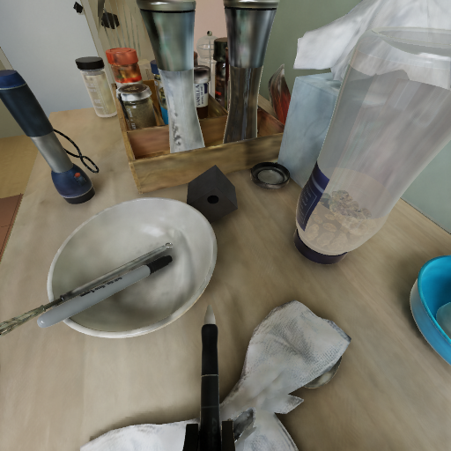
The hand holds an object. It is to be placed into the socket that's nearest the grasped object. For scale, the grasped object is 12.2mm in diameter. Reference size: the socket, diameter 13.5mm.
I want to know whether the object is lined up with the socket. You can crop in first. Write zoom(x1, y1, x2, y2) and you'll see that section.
zoom(110, 170, 340, 400)
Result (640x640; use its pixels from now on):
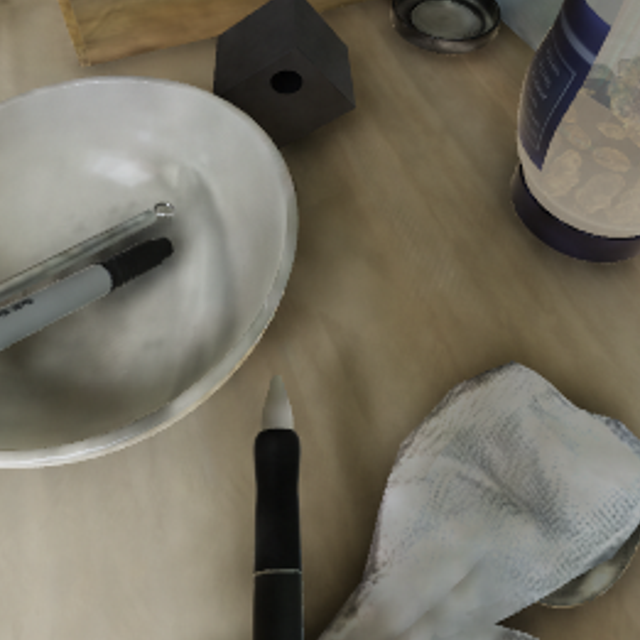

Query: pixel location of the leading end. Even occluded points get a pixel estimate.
(276, 376)

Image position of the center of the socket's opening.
(286, 82)

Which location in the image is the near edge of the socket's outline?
(286, 70)

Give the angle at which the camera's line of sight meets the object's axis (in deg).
69°

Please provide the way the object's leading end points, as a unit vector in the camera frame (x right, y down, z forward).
[-0.05, -0.75, 0.66]

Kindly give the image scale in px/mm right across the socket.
2.4

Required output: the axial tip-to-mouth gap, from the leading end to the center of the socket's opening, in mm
125 mm

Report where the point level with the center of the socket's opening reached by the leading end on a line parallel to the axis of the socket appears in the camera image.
(273, 77)

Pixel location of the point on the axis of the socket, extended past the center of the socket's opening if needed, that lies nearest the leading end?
(296, 379)

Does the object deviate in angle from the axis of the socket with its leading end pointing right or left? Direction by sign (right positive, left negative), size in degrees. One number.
0

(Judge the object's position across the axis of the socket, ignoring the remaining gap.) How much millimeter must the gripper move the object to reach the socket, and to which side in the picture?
6 mm to the right

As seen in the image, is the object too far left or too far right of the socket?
Too far left

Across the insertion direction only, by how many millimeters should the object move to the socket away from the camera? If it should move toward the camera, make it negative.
+3 mm
